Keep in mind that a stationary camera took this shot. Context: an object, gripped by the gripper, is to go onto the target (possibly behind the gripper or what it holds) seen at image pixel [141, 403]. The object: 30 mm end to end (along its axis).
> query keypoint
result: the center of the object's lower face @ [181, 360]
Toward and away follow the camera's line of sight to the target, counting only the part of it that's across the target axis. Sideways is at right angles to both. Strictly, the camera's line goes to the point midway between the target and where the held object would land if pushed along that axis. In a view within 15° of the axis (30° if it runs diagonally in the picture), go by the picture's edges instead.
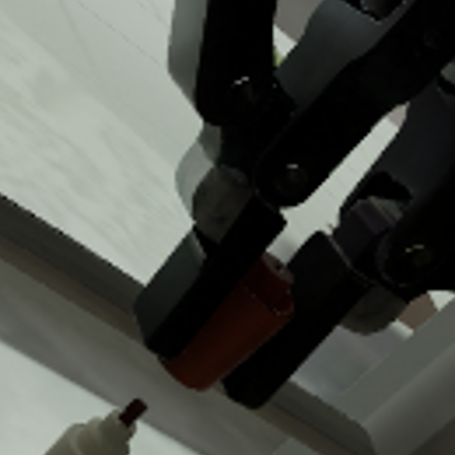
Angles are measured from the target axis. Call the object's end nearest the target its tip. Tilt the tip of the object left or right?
Right

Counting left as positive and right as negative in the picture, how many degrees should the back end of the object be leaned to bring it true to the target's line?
2°

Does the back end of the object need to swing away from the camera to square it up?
Yes

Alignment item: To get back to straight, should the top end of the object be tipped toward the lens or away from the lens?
The top end should be tipped 5° away from the lens.

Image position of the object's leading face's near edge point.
[168, 373]

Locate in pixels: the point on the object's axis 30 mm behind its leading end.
[277, 267]

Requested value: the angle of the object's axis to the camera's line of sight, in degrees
64 degrees

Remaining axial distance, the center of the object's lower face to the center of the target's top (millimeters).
15 mm

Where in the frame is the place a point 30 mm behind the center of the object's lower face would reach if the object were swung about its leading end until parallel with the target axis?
[275, 261]

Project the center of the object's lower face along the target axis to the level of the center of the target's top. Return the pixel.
[140, 403]
